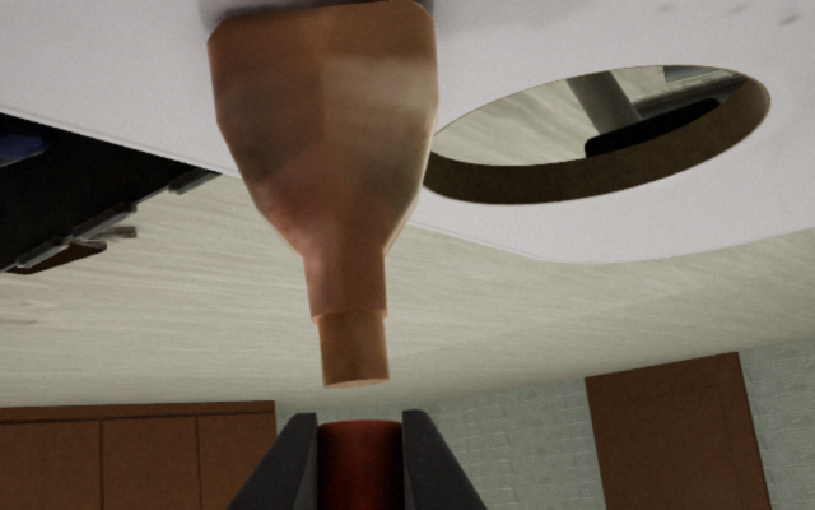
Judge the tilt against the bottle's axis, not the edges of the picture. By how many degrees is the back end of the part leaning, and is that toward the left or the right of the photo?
4.8°, toward the left.

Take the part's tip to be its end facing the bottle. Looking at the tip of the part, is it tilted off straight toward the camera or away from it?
Away

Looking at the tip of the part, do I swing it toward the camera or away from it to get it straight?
Toward
